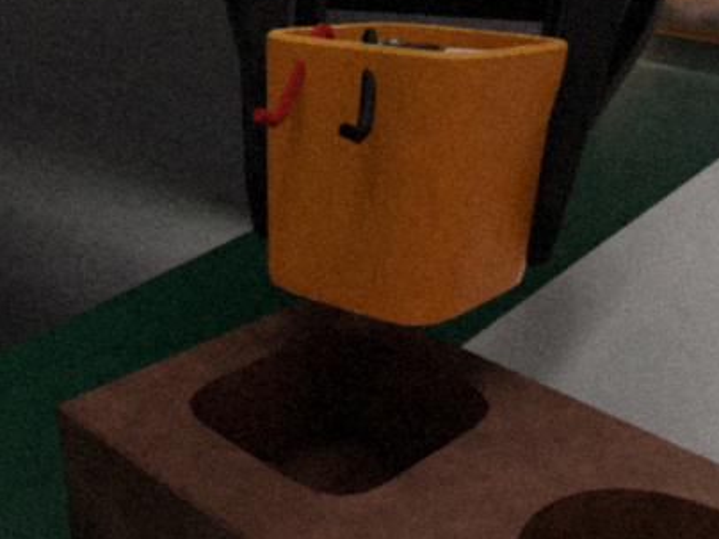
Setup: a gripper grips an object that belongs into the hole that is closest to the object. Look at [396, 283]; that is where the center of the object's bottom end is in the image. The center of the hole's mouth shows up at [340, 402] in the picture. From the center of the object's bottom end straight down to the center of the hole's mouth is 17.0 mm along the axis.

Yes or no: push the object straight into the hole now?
No. Swing the object's tail end 7 deg to the near side, pivoting on its bottom. Twist it 7 deg clockwise, as seen from its tail end. Shift the object 6.9 mm left and 6.8 mm to the near side. Then slide it straight in.
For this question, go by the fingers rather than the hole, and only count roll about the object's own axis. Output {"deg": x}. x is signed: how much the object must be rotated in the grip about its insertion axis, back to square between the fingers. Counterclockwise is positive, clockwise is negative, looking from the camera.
{"deg": 29}
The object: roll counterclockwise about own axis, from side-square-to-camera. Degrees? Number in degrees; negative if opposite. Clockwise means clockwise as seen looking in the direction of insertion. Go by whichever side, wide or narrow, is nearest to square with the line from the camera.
-31
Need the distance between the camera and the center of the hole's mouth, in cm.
14.7 cm
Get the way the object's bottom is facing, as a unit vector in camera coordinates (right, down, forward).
[-0.04, 0.90, 0.43]
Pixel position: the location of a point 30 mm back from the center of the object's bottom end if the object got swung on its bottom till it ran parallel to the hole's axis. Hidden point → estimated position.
[416, 73]
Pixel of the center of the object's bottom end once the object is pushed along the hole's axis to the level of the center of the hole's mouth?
[387, 382]
